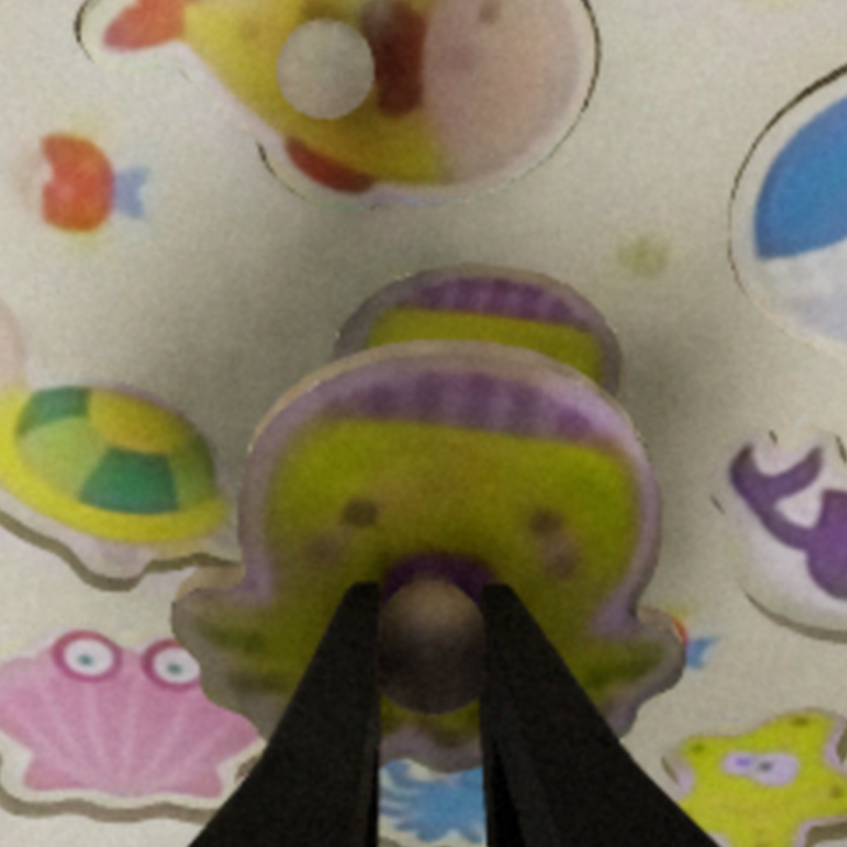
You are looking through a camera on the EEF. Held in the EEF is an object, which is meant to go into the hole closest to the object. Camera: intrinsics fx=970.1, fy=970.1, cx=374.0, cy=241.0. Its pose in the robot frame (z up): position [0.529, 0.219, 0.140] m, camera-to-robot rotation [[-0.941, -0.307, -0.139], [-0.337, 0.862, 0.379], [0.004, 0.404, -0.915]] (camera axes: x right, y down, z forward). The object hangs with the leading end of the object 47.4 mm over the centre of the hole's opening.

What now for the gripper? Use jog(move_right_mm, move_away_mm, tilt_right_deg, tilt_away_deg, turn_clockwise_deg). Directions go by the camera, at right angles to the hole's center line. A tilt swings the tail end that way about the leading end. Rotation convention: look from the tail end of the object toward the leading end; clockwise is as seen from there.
jog(6.9, 14.5, 1, 4, 0)
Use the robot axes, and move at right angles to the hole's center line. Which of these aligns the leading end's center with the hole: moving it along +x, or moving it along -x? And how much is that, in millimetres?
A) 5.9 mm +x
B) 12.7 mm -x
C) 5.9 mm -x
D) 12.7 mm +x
B
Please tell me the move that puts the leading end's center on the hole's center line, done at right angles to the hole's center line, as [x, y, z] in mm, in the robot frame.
[-12.7, 9.7, 0.0]
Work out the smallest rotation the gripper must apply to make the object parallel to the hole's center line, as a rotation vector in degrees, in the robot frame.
[-4, -2, 0]
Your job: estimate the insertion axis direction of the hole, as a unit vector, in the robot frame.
[0.00, 0.00, -1.00]
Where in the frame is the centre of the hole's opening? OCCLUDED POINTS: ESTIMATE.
[468, 434]
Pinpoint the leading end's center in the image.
[435, 577]
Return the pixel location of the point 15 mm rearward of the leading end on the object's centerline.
[441, 674]
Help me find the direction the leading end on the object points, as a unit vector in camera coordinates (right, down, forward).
[0.02, -0.33, 0.94]
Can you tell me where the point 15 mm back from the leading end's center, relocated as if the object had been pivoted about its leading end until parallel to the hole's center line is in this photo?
[444, 683]
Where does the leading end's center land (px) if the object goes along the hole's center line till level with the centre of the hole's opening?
[417, 364]
